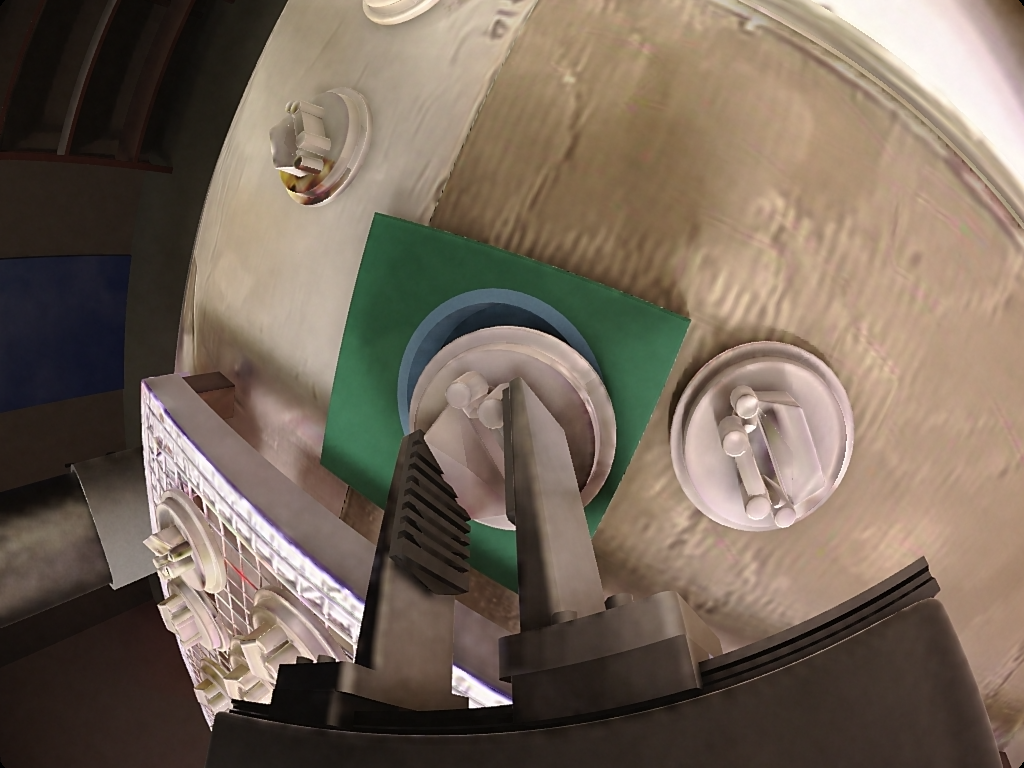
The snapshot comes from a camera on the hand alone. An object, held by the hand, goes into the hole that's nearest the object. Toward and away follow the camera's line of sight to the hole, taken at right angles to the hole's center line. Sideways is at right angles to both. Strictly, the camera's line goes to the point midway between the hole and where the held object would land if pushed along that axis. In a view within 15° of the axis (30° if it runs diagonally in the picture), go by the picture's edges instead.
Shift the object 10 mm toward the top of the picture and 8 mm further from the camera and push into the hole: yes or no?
No. Tilt the object's rear end 7° toward the top of the picture and 8° further from the camera, pivoting on its leading end. Then make that move, and slide it straight in.
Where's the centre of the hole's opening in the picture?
[490, 408]
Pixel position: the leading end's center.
[509, 431]
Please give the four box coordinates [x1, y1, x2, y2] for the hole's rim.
[406, 302, 593, 505]
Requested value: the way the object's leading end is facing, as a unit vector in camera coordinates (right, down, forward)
[0.24, -0.20, 0.95]
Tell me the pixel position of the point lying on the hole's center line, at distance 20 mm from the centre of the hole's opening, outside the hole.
[461, 420]
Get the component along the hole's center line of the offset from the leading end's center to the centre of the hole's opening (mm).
10 mm
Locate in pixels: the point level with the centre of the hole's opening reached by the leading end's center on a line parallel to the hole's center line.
[521, 425]
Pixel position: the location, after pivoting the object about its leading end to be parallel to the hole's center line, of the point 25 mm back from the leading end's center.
[471, 454]
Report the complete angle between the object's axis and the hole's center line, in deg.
10°
